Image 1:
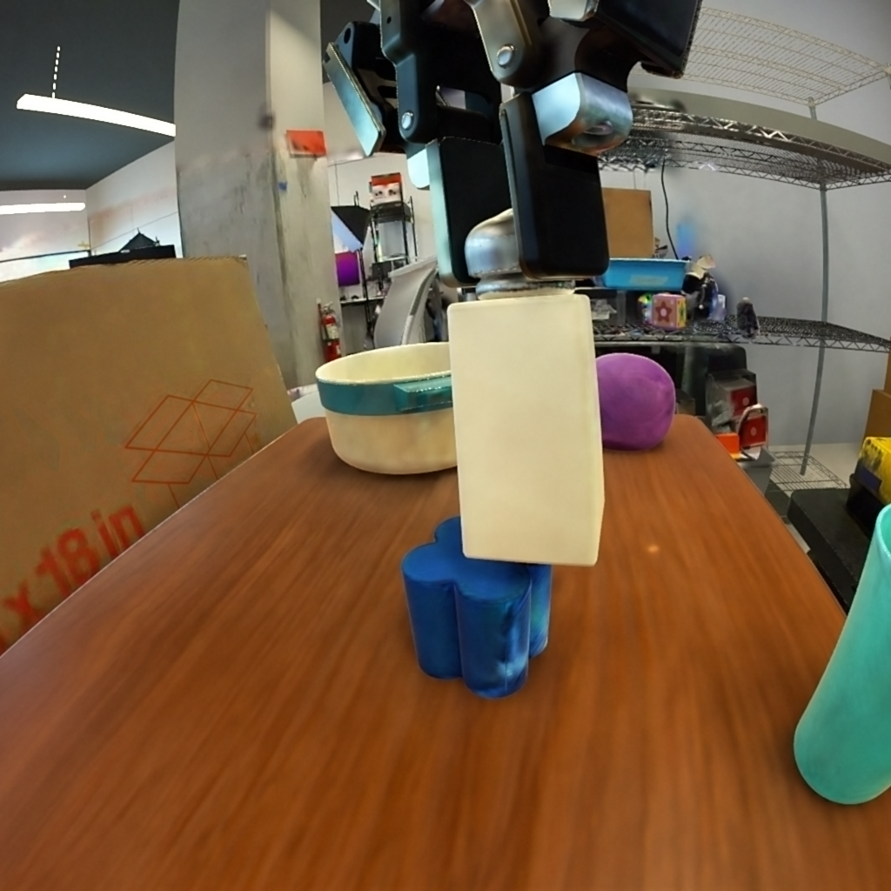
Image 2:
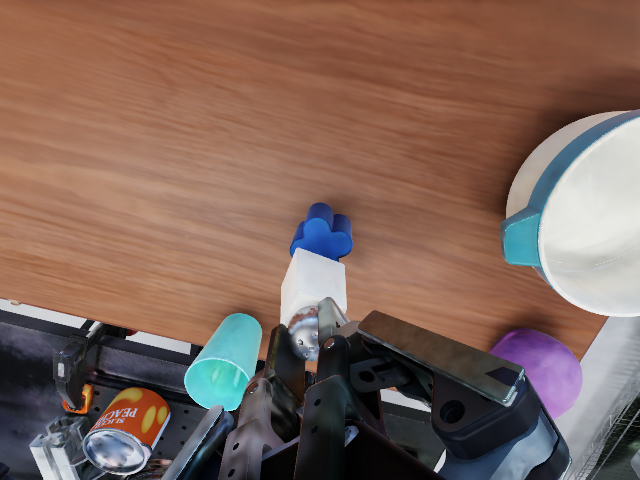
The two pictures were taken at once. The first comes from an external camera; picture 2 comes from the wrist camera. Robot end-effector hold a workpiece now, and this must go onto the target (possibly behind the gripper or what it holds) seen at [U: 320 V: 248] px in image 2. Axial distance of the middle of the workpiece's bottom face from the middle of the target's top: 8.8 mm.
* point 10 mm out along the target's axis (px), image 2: (320, 253)
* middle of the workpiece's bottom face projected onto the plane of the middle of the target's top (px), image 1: (540, 556)

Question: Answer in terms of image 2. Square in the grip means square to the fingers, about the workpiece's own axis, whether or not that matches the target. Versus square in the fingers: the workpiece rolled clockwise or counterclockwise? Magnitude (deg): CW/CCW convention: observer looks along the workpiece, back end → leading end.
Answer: counterclockwise, 34 degrees
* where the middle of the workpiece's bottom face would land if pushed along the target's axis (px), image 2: (313, 269)
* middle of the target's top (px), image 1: (478, 551)

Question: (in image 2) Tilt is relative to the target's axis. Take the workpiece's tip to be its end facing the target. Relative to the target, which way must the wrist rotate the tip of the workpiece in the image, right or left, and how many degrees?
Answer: Right, 4 degrees
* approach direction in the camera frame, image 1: [0.08, 0.93, 0.36]
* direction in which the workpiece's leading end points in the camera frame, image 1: [0.11, 0.95, 0.30]
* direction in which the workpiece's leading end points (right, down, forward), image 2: [-0.01, -0.33, 0.94]

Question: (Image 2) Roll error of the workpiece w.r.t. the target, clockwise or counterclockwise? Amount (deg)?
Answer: counterclockwise, 11 degrees

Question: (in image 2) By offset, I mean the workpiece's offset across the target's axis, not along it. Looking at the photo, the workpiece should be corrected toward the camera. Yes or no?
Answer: Yes

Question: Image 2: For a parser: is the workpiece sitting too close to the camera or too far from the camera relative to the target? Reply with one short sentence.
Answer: It is too far from the camera.

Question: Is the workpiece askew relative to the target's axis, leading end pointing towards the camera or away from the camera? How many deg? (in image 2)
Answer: away, 2 degrees

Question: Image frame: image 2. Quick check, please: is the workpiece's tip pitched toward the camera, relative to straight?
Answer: No
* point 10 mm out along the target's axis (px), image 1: (476, 521)
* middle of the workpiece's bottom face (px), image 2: (312, 275)
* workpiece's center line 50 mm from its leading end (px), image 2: (312, 314)
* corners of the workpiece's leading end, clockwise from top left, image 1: (499, 499), (604, 502), (596, 569), (462, 559)
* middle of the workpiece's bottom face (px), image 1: (540, 529)
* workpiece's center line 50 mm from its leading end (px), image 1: (529, 333)

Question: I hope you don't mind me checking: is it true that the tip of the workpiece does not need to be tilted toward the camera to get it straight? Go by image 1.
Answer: Yes

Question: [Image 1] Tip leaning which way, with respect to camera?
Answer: Toward the camera.

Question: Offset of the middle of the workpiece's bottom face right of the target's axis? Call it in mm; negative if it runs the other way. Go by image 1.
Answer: 17.0

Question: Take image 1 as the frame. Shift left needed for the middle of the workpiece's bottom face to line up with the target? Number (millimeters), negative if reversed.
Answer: 17.0
